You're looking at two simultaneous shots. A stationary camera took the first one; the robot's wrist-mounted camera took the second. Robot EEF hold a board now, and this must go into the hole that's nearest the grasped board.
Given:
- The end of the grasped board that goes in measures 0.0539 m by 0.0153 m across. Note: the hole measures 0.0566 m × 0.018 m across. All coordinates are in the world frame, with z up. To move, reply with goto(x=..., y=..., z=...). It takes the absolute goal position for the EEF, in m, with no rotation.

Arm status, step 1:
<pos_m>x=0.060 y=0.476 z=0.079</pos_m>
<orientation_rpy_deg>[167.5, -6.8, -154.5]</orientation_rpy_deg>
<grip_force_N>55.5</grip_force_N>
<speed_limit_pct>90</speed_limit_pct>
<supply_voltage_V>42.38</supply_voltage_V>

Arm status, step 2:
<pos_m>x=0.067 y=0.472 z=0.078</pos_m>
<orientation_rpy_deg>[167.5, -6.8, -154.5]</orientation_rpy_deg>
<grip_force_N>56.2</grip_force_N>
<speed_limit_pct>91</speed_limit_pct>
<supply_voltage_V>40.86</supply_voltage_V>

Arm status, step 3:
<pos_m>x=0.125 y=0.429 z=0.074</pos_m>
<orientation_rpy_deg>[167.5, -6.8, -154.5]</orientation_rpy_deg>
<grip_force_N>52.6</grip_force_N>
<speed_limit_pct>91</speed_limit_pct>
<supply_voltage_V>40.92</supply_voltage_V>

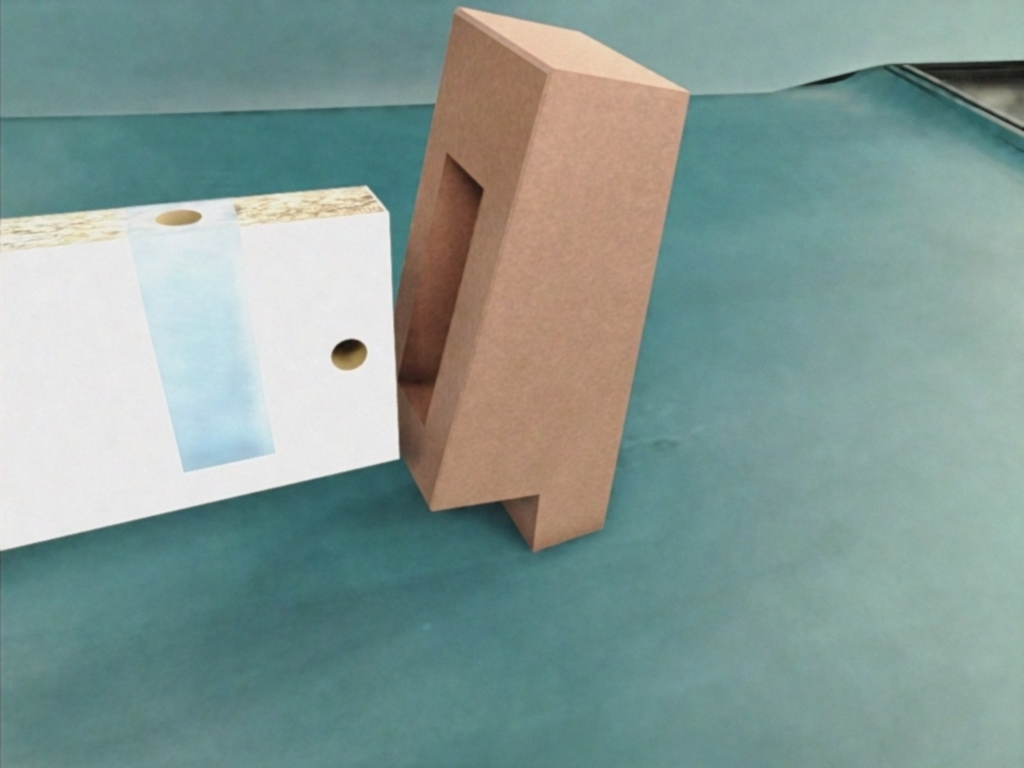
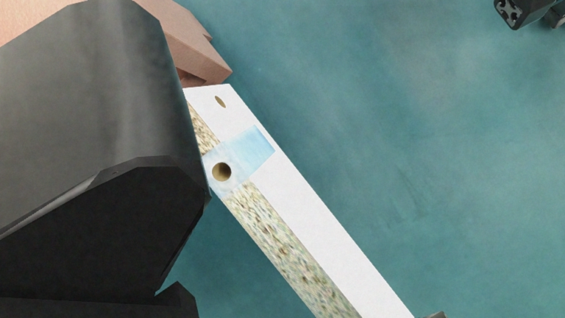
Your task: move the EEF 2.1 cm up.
goto(x=0.125, y=0.429, z=0.095)

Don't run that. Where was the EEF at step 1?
x=0.060 y=0.476 z=0.079
